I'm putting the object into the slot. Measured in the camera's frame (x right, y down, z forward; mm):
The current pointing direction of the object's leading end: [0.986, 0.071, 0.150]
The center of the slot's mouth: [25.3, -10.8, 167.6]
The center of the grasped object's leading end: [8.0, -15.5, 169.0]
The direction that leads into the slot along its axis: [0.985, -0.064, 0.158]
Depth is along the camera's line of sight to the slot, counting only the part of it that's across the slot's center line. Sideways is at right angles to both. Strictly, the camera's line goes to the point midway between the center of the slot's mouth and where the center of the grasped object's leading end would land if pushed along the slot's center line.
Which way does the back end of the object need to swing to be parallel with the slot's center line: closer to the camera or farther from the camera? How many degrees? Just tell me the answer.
1° closer
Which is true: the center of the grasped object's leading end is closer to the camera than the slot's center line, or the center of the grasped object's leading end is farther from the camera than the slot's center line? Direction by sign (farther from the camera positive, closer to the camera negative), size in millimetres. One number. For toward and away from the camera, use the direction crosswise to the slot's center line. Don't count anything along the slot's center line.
4
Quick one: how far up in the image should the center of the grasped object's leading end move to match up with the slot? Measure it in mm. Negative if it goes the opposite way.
-5
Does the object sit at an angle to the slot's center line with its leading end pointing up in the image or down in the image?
down
